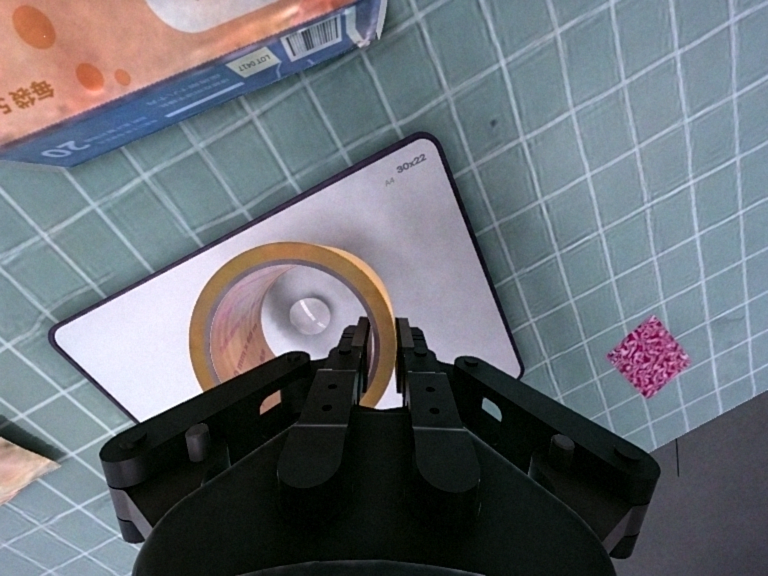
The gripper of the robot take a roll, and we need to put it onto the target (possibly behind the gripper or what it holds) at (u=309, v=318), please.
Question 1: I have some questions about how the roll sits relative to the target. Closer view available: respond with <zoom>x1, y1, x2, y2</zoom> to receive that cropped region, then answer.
<zoom>180, 230, 440, 490</zoom>
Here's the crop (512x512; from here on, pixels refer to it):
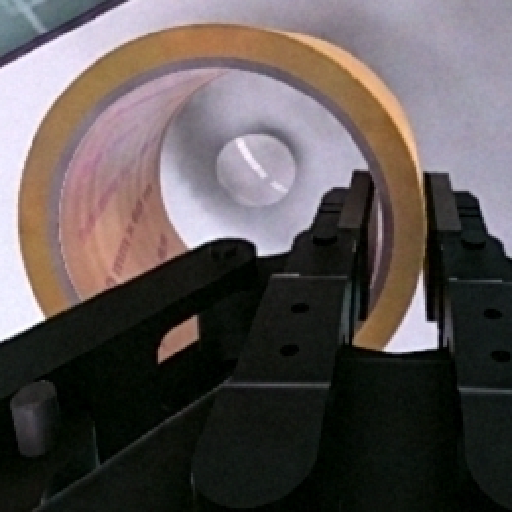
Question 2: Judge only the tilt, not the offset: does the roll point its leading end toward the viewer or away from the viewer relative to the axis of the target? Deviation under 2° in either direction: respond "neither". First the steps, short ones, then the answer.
Leading end at (274, 178)
50 mm back along its center line: (228, 223)
If it were straight, that would be at (258, 264)
The difference has a component of 32.2 px toward the viewer
At about 3.62 px/mm, that's 32.2 / 3.62 = 8.9 mm
Its back end leans asin(8.9 / 50) = 10° that way, so its leading end points away from the viewer
Answer: away
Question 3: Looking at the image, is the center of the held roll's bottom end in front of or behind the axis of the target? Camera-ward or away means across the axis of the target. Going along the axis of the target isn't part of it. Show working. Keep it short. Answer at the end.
Leading end at (274, 178), target at (255, 173)
Gap along the axis ≈ 20.3 mm
Pushed straight on, it lands at (278, 154)
Its miss has a component of 24.0 px toward the viewer
Scale that way ≈ 2.55 px/mm
Offset = 24.0 / 2.55 = 9.4 mm
Answer: in front
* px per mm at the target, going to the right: 2.8
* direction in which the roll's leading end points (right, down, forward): [0.00, -0.11, 0.99]
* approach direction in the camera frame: [-0.13, -0.32, 0.94]
